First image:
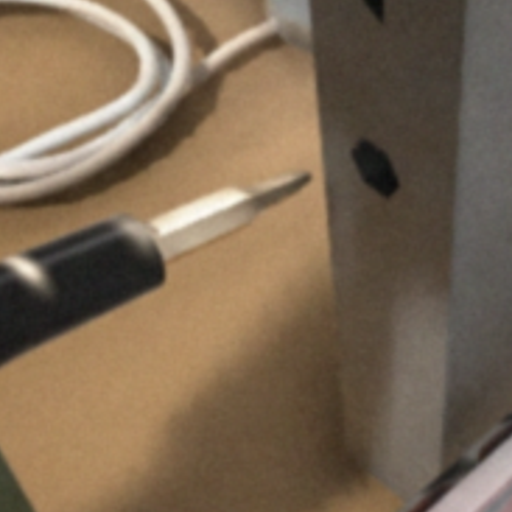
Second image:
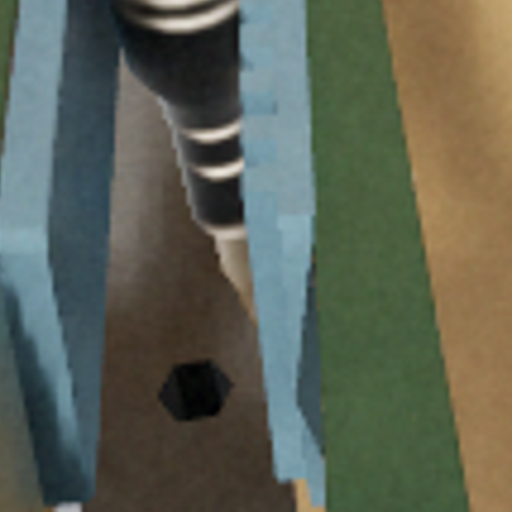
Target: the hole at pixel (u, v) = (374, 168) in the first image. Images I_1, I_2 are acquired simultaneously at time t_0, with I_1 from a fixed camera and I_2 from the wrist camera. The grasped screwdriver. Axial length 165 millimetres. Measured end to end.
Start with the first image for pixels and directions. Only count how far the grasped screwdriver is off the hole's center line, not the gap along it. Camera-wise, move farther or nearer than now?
Nearer
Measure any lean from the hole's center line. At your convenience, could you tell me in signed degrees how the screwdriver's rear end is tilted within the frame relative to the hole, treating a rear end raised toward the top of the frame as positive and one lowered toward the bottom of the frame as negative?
+7°
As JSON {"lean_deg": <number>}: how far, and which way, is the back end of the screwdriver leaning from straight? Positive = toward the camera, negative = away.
{"lean_deg": 9}
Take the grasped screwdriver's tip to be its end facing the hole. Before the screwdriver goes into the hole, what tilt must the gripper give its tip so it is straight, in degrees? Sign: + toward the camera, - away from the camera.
+9°
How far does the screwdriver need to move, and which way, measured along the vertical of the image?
2.8 mm toward the bottom
